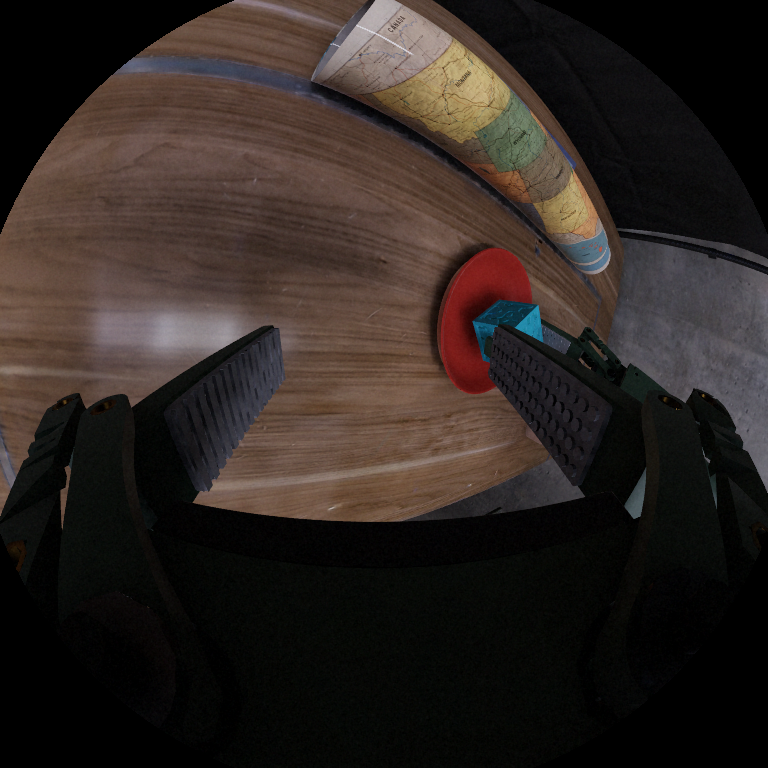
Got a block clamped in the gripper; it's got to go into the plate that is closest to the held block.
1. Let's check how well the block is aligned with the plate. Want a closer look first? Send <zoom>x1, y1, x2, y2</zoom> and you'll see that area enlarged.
<zoom>330, 190, 630, 490</zoom>
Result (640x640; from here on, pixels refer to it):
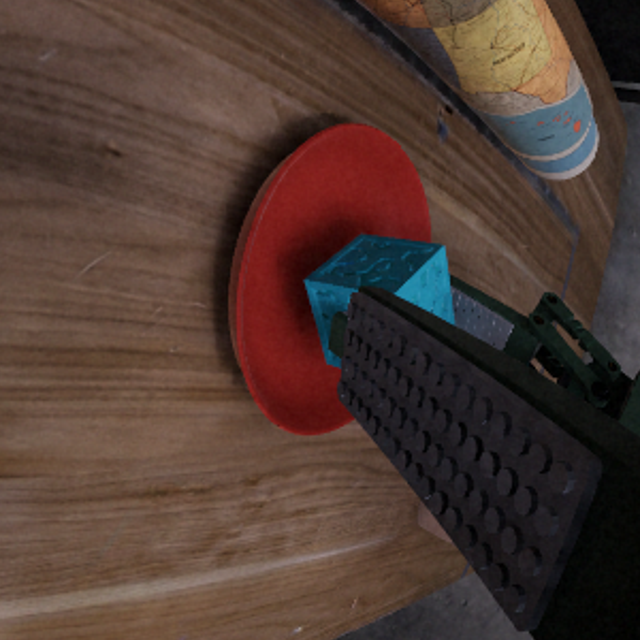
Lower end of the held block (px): (344, 298)
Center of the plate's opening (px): (353, 285)
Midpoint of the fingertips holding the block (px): (368, 298)
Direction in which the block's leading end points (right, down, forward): [-0.52, -0.29, 0.80]
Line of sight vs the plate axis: 56°
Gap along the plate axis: 4.3 mm
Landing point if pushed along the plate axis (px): (338, 296)
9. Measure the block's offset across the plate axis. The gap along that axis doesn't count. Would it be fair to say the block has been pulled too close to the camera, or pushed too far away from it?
pulled
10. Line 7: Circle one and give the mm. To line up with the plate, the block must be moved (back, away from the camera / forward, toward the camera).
Back, away from the camera, 11.7 mm
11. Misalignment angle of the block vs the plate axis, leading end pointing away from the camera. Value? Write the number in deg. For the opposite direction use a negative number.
2
